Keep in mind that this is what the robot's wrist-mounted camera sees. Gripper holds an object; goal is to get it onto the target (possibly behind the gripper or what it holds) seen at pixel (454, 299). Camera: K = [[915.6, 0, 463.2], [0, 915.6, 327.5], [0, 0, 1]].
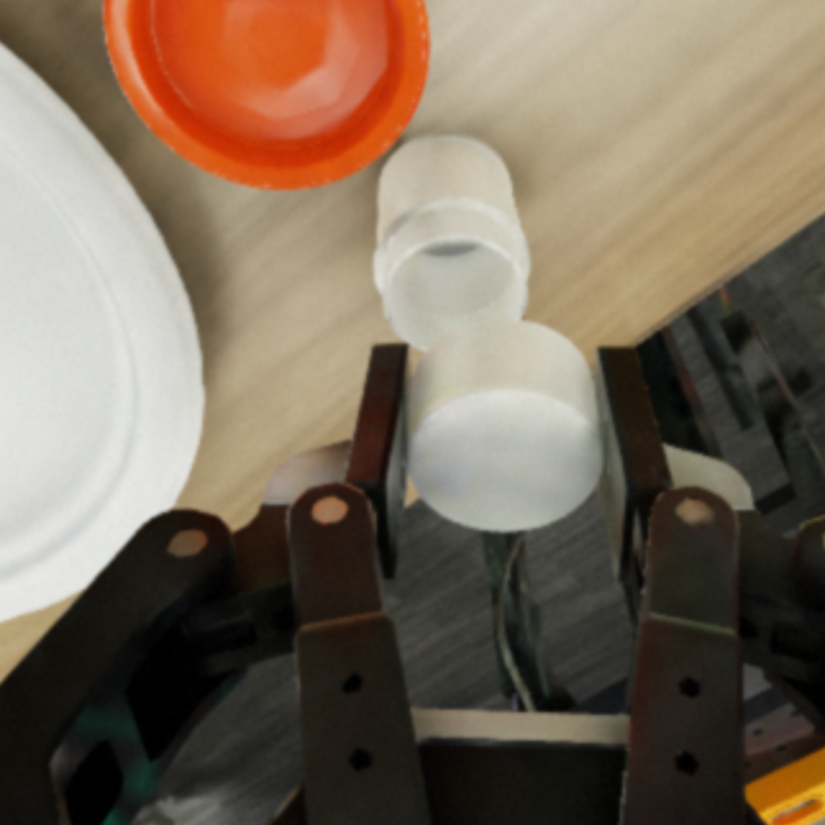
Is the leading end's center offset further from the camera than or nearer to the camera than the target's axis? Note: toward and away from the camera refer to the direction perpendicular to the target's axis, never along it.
further

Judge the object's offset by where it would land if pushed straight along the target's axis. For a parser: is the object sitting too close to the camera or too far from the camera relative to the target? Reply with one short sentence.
It is too far from the camera.

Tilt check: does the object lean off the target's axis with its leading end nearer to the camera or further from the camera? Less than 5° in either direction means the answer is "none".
none

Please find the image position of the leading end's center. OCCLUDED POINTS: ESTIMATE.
(501, 390)

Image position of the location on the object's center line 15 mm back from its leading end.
(503, 449)

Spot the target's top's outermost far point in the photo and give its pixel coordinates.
(461, 357)

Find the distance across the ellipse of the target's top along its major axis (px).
146

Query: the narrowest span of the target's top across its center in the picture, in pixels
122

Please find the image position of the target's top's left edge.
(381, 307)

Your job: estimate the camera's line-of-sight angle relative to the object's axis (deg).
41

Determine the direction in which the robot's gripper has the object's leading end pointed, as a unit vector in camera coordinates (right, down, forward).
[0.01, -0.60, 0.80]

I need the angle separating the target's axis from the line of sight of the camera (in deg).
34

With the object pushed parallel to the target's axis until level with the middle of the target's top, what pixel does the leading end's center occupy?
(490, 309)
